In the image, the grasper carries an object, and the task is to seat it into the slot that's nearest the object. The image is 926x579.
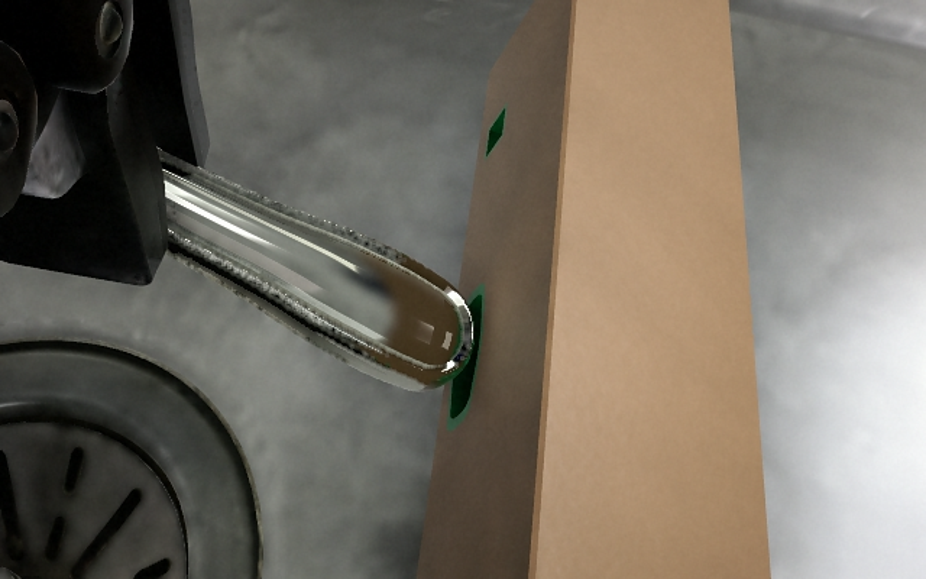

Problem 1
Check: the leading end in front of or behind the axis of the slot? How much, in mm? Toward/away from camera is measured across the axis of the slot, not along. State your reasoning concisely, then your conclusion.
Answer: Leading end at (464, 352), slot at (466, 354)
Gap along the axis ≈ 0.6 mm
Pushed straight in, it lands at (467, 353)
Its miss has a component of 1.0 px toward the viewer
Scale that way ≈ 1.8 px/mm
Offset = 1.0 / 1.8 = 0.6 mm
Answer: 0.6 mm in front
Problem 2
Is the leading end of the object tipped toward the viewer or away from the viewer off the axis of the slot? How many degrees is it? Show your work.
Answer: If it were straight, the object would be seen about 73° from end-on
It's seen about 63° from end-on
Its back end leans 73 - 63 = 10° toward the viewer, so its leading end points away from the viewer
Answer: 10 degrees away
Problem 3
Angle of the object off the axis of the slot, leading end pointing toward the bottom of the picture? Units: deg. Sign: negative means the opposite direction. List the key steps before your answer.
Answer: Leading end at (464, 352)
30 mm back along its center line: (305, 271)
If it were straight, that would be at (287, 297)
The difference has a component of 29.2 px toward the top of the picture
At about 6.58 px/mm, that's 29.2 / 6.58 = 4.4 mm
Its back end leans asin(4.4 / 30) = 8° that way, so its leading end points toward the bottom of the picture
Answer: 8
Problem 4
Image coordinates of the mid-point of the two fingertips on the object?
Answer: (112, 201)
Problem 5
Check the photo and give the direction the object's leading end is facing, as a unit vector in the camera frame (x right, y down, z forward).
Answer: [0.80, 0.44, 0.42]
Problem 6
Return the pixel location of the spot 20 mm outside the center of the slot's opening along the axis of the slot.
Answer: (351, 318)
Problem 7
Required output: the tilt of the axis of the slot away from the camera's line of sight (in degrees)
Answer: 73
